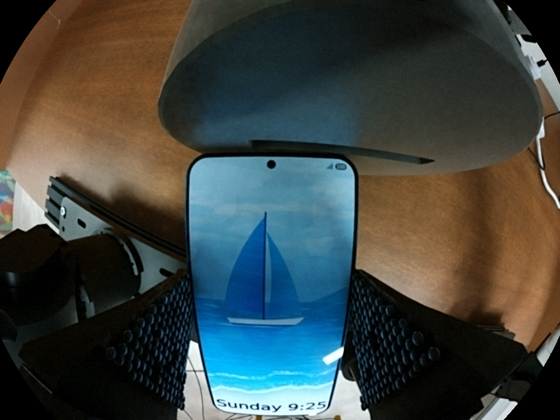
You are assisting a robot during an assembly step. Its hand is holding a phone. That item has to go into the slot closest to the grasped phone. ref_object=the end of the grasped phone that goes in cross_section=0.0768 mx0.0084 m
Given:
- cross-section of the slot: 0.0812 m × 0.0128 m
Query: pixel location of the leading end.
(274, 152)
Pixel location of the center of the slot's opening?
(351, 150)
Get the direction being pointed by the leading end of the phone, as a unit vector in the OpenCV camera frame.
[0.03, -1.00, -0.03]
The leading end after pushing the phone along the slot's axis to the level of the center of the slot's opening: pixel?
(274, 151)
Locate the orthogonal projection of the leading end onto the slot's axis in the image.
(351, 152)
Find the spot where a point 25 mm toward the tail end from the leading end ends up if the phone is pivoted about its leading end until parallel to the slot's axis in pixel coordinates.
(271, 210)
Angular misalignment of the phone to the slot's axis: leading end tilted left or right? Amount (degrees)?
1° left
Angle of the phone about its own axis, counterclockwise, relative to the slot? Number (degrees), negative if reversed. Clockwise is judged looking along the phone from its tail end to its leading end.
0
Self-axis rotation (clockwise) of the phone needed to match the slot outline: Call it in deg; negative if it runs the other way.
0
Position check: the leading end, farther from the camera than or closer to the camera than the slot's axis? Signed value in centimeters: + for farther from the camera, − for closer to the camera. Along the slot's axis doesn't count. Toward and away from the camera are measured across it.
+0.5
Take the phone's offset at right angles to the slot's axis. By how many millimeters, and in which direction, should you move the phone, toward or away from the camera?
5 mm toward the camera
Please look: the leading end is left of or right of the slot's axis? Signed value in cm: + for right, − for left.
-3.2
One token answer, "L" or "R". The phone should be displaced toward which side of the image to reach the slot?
R
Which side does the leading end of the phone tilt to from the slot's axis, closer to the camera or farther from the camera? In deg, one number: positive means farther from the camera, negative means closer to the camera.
+1
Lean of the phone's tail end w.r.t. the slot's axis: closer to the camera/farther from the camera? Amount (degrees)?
1° closer
